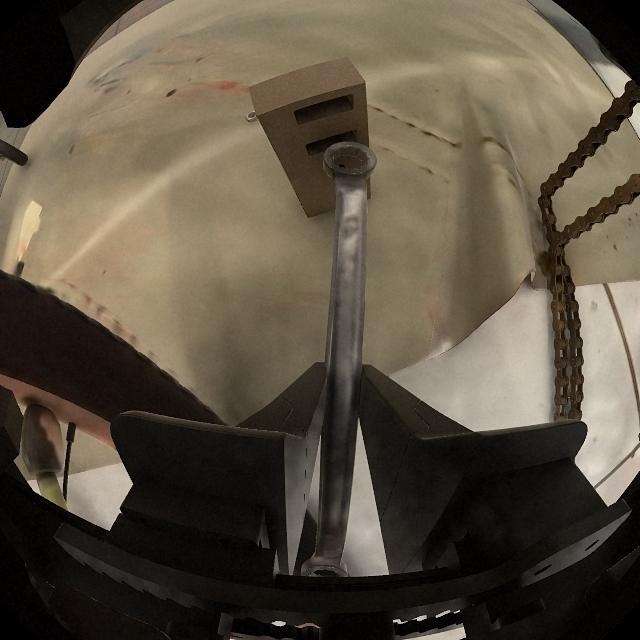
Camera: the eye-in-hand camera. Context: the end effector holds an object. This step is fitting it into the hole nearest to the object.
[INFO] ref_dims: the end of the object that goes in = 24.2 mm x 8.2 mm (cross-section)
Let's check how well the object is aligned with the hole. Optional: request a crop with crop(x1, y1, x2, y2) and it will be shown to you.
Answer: crop(210, 80, 500, 370)
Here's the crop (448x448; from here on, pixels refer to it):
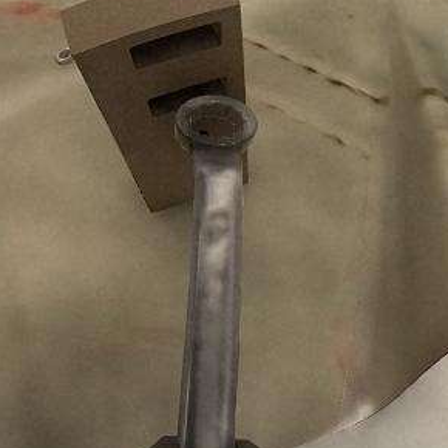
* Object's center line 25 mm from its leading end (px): (213, 169)
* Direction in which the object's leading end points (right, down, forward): [0.06, -1.00, 0.07]

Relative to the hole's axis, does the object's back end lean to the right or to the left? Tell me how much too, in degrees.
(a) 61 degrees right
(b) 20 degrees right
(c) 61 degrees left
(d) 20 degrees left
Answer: d
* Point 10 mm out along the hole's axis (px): (199, 119)
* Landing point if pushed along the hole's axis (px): (210, 90)
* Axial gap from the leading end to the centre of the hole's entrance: 5.0 mm
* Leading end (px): (215, 101)
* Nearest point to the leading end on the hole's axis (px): (194, 107)
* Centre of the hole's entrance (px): (189, 96)

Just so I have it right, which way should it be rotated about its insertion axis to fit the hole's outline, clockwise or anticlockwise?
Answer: Anticlockwise
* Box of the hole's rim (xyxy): [146, 76, 228, 118]
